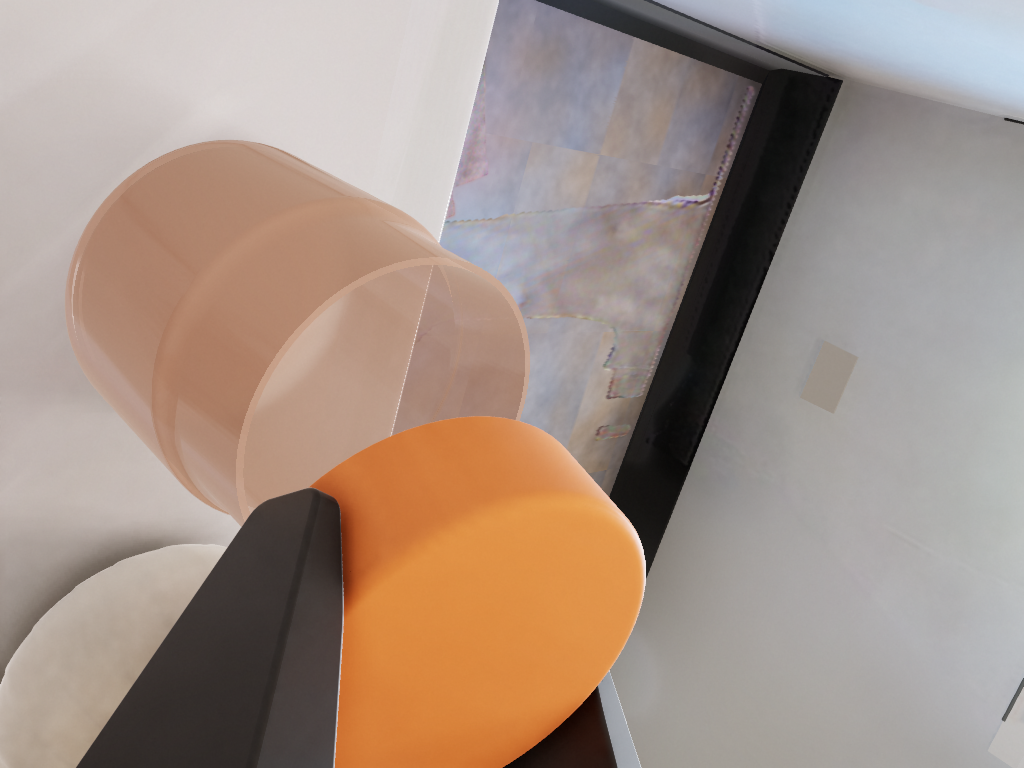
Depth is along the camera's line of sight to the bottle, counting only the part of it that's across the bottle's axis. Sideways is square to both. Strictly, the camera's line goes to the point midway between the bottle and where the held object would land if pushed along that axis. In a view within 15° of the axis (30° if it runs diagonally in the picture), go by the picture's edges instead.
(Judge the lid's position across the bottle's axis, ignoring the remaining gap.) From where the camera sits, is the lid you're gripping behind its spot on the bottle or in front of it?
Behind
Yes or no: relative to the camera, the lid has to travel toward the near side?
Yes
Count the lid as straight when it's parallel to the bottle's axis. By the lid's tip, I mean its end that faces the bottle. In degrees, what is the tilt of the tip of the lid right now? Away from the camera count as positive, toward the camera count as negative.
+4°
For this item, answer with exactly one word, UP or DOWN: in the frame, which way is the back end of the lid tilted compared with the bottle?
DOWN
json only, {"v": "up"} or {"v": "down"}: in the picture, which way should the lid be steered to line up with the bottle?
{"v": "up"}
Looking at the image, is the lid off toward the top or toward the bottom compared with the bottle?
It's off toward the bottom of the image.
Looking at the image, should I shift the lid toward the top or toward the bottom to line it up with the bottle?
Shift it toward the top of the image.
